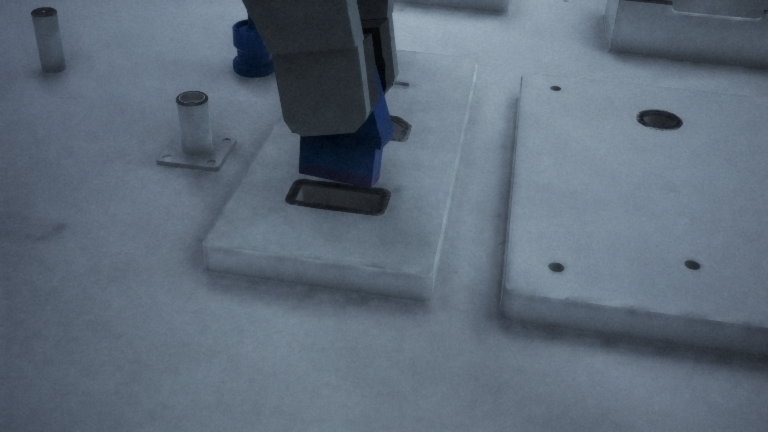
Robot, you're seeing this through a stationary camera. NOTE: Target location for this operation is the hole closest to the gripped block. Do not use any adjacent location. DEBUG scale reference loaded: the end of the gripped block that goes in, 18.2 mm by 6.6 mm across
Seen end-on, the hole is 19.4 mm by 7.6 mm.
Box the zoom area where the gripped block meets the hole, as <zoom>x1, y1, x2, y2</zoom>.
<zoom>290, 90, 440, 240</zoom>
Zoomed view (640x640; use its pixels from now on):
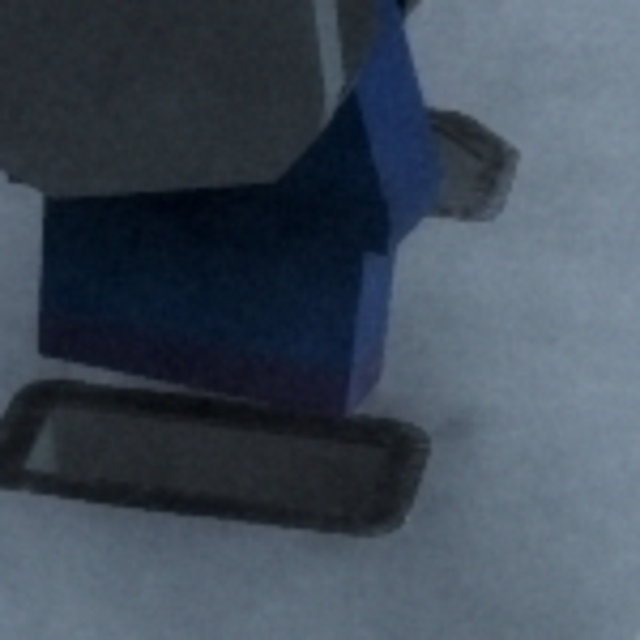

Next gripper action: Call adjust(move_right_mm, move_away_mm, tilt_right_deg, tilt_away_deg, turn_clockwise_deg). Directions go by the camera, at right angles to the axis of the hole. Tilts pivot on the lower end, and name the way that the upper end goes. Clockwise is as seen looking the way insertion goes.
adjust(-0.2, -1.5, -4, -9, -8)

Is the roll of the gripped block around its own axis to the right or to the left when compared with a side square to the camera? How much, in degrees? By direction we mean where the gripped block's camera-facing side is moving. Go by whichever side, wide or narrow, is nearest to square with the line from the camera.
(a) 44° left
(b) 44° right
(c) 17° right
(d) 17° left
d

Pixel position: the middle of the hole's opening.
x=205, y=455

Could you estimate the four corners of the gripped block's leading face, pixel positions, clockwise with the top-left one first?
x=35, y=355, x=78, y=317, x=381, y=379, x=347, y=420

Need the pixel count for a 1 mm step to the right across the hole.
18.0

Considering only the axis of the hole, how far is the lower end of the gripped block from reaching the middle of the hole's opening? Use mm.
4.8 mm

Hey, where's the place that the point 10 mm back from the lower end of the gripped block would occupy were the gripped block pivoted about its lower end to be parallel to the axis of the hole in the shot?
x=210, y=208

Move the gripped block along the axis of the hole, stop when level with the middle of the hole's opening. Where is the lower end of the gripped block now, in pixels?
x=208, y=440

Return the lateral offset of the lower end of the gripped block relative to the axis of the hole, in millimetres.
1.5
